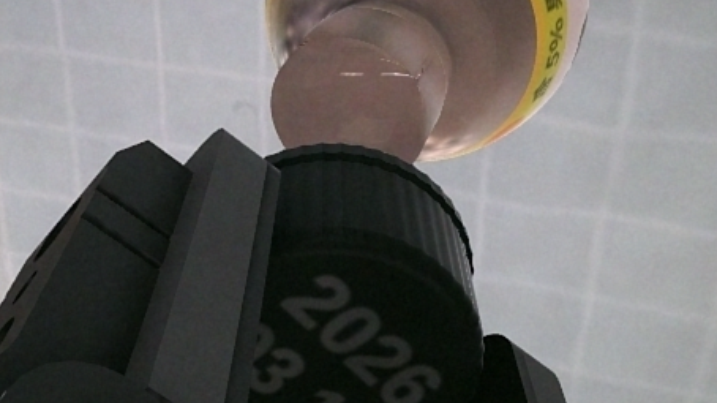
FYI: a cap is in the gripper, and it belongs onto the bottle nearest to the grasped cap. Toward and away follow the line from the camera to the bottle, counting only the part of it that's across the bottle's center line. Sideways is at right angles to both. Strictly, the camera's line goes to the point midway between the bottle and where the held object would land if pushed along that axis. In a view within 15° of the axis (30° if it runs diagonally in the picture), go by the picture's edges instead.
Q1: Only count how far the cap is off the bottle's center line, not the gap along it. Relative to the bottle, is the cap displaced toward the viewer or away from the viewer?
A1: Toward the viewer

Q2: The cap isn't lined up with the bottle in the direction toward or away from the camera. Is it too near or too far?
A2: Too near

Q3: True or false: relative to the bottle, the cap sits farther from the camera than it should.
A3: False

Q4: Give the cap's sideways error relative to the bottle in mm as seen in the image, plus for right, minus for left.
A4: +8.1 mm

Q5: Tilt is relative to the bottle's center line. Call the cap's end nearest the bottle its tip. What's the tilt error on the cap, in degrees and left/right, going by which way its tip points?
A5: 15° left

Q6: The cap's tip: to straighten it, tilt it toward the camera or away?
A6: Toward, by 7°.

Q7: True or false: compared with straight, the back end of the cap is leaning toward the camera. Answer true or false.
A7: true

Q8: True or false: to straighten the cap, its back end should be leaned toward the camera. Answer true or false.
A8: false
